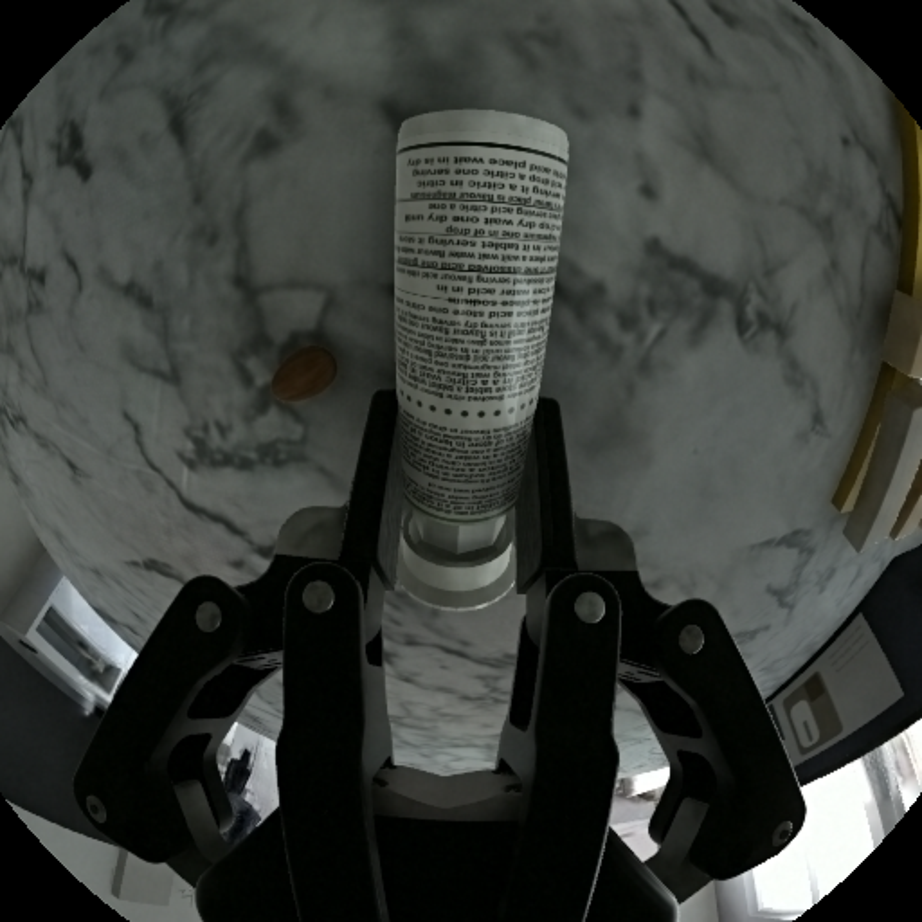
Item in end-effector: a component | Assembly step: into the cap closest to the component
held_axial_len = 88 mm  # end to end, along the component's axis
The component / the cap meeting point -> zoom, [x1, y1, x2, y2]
[170, 120, 700, 650]
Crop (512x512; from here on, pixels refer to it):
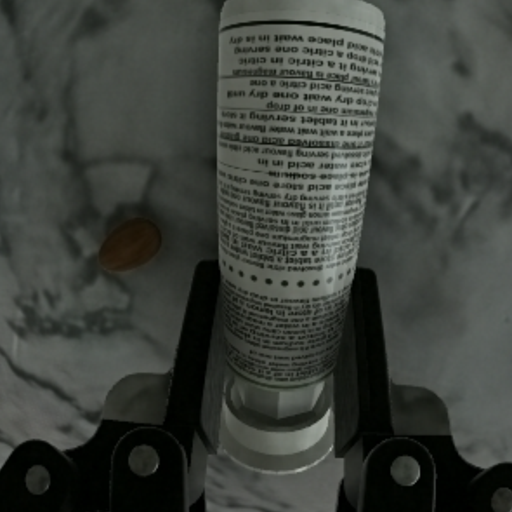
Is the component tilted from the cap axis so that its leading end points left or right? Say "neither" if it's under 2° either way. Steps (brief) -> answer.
Leading end at (279, 385)
50 mm back along its center line: (291, 200)
If it were straight, that would be at (289, 195)
The difference has a component of 2.0 px right
At about 4.98 px/mm, that's 2.0 / 4.98 = 0.4 mm
Its tail end leans asin(0.4 / 50) = 0° that way
Answer: neither
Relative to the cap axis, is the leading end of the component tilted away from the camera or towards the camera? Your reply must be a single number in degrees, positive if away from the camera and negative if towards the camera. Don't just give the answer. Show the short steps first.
If it were straight, the component would be seen about 50° from end-on
It's seen about 45° from end-on
Its tail end leans 50 - 45 = 5° towards the camera, so its leading end points away from the camera
Answer: 5
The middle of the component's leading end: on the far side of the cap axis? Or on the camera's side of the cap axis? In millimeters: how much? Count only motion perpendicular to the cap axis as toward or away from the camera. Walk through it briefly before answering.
Leading end at (279, 385), cap at (278, 393)
Gap along the axis ≈ 1.3 mm
Pushed straight in, it lands at (279, 389)
Its miss has a component of 3.8 px away from the camera
Scale that way ≈ 2.45 px/mm
Offset = 3.8 / 2.45 = 1.6 mm
Answer: far side, 1.6 mm
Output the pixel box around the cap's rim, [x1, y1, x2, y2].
[231, 364, 324, 427]
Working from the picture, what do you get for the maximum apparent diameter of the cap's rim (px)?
93 px
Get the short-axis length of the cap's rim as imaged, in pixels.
62 px
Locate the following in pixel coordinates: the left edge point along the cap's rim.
(231, 390)
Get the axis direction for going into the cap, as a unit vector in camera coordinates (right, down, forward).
[-0.05, 0.85, 0.53]
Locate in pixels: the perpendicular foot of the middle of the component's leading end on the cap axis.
(278, 389)
